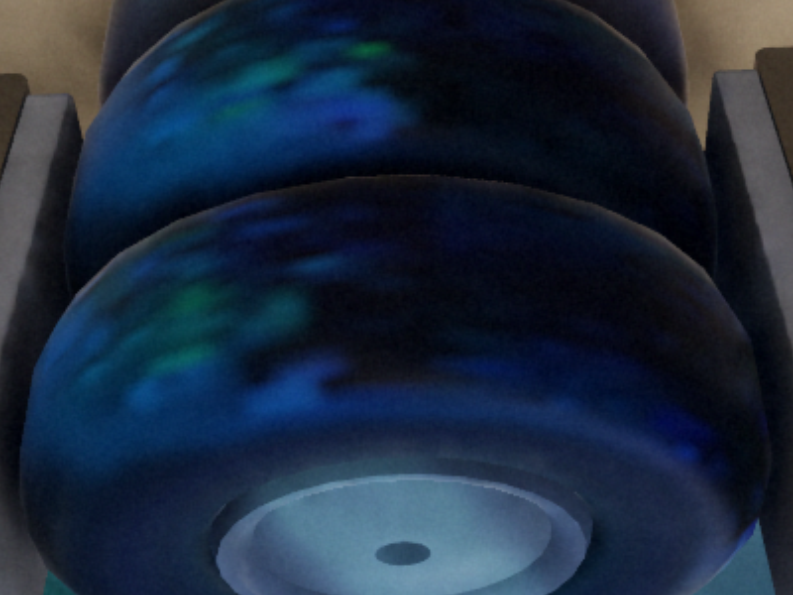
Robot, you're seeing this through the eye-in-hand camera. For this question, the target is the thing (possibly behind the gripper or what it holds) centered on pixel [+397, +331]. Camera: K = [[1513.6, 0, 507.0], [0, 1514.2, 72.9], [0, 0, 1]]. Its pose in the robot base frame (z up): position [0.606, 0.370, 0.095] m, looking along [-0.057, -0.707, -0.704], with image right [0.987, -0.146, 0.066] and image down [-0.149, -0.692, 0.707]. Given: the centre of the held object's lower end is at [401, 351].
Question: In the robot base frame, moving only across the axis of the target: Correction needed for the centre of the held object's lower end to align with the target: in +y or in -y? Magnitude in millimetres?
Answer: -y, 1.5 mm

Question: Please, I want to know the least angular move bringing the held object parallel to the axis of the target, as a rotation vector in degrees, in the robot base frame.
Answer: [-4, 1, 0]

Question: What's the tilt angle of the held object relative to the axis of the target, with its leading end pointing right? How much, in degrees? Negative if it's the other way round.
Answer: 0

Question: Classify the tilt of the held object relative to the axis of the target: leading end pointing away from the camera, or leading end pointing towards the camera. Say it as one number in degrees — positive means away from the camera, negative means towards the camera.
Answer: -4

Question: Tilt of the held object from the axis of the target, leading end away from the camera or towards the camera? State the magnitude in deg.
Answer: towards, 4°

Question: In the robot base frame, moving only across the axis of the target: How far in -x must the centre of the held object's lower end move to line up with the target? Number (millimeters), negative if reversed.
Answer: 0.5

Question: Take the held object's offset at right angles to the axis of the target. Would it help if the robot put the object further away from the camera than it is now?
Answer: Yes

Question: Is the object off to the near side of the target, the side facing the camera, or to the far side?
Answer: near

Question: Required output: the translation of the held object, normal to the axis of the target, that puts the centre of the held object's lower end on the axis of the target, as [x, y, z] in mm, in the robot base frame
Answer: [-0.5, -1.5, 0.0]

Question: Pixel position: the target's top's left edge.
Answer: [91, 341]

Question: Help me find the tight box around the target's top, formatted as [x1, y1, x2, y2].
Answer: [90, 128, 693, 485]

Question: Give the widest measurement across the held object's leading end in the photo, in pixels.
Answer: 646 px

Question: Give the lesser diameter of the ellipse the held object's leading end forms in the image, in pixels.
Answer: 340 px

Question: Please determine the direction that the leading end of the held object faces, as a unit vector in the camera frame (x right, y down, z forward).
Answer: [-0.06, -0.75, 0.66]

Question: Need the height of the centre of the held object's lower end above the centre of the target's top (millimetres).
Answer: 2.6 mm

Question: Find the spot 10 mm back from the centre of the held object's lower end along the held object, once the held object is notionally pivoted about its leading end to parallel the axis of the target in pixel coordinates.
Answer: [404, 492]

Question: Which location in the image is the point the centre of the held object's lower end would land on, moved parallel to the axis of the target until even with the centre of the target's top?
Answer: [401, 317]
